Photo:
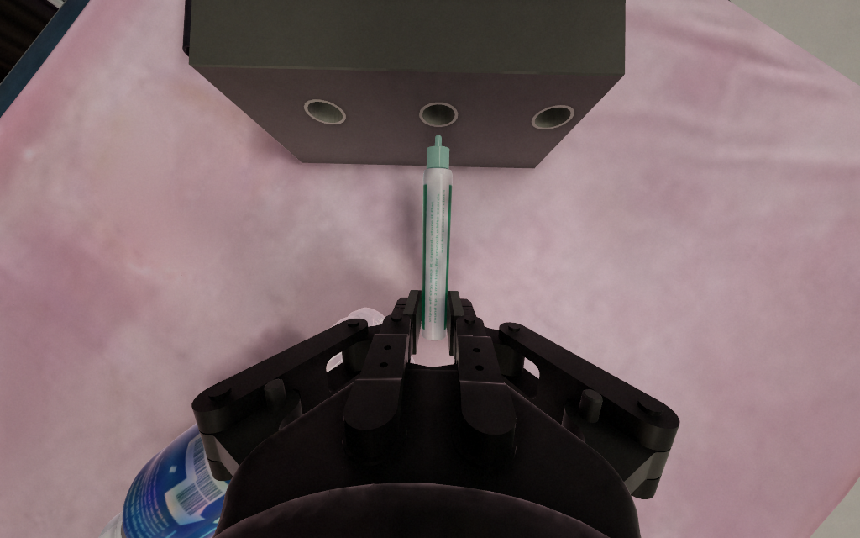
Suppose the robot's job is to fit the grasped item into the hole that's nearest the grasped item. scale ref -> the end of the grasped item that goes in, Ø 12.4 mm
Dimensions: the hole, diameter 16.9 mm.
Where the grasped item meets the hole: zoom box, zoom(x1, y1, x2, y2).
zoom(360, 80, 510, 230)
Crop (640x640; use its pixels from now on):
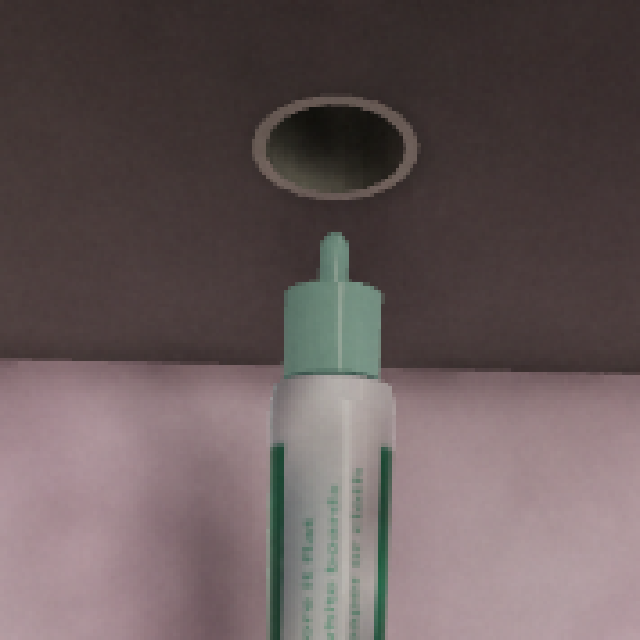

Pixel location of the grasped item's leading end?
x=334, y=233

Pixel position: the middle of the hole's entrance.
x=335, y=151

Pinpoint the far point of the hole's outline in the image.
x=334, y=193

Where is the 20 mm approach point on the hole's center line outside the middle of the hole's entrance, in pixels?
x=330, y=312

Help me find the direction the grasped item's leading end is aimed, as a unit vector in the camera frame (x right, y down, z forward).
[0.02, -0.98, -0.19]

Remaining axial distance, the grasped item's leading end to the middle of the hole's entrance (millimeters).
6.9 mm

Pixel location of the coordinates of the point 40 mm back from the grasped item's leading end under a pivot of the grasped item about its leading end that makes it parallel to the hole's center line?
x=326, y=543

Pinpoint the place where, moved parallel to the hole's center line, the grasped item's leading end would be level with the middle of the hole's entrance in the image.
x=336, y=180

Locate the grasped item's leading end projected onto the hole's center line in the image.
x=333, y=206

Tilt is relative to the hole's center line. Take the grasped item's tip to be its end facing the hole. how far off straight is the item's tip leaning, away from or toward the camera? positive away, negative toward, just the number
-13°

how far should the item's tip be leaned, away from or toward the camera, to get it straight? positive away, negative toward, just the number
+13°

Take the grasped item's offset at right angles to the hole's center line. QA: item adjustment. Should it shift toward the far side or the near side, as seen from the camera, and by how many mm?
Near side, 5.7 mm

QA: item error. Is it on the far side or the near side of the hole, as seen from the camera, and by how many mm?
Far side, 5.7 mm

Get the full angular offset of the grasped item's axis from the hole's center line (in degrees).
13°
